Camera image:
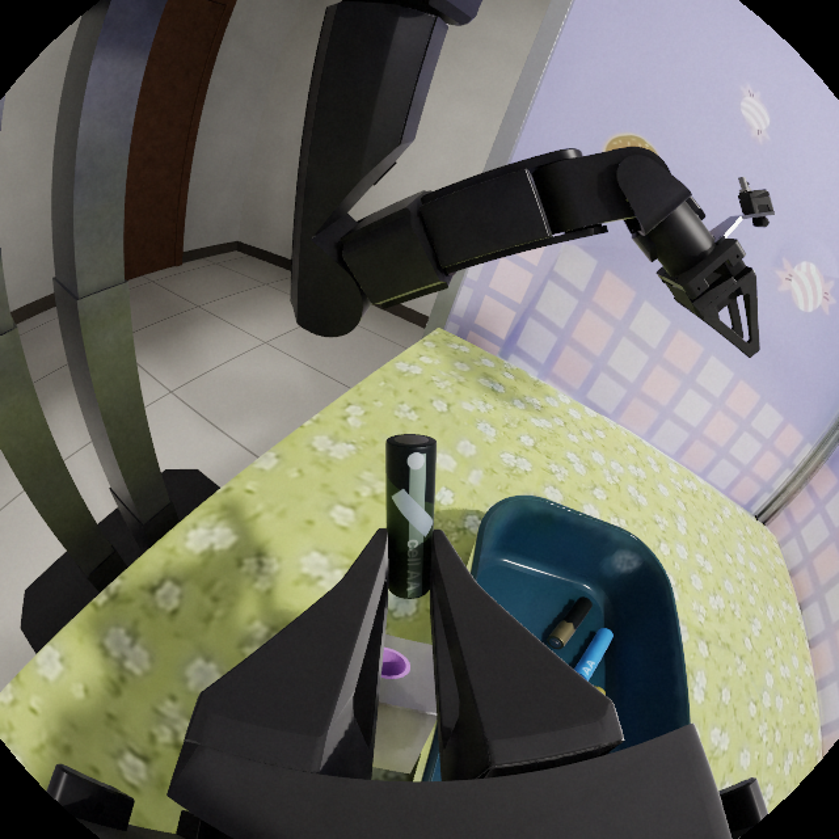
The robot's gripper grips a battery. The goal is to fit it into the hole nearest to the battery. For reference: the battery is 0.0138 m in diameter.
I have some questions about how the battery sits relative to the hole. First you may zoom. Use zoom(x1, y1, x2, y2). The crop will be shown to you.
zoom(200, 410, 580, 790)
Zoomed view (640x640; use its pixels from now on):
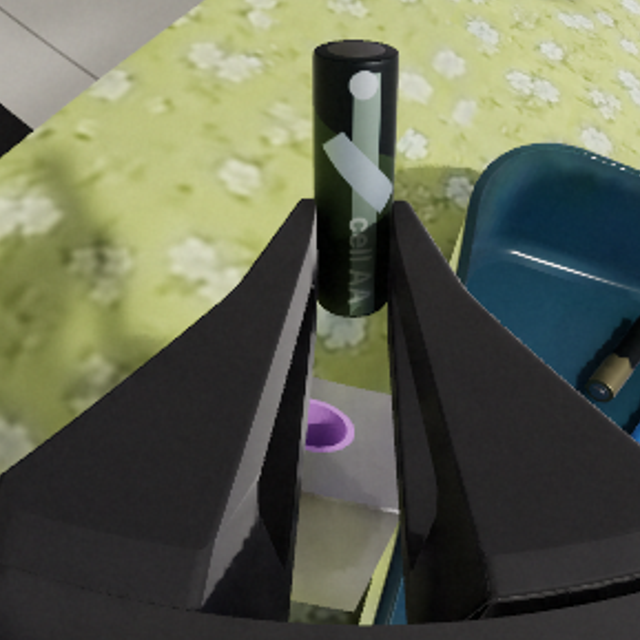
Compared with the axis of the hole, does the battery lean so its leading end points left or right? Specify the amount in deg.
12° right
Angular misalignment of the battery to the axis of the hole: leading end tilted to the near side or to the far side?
Far side
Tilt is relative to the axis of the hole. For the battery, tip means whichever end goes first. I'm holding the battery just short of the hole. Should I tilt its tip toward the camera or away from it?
Toward the camera.
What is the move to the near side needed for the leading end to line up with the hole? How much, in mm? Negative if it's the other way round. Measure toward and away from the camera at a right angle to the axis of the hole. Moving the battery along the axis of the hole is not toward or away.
-5.5
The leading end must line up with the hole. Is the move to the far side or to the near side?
Far side
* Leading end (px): [352, 302]
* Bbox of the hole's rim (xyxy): [274, 402, 347, 447]
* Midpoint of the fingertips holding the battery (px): [353, 224]
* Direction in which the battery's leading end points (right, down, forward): [-0.02, 0.98, 0.21]
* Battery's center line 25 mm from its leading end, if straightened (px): [386, 183]
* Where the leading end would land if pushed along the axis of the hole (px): [310, 438]
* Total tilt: 18°
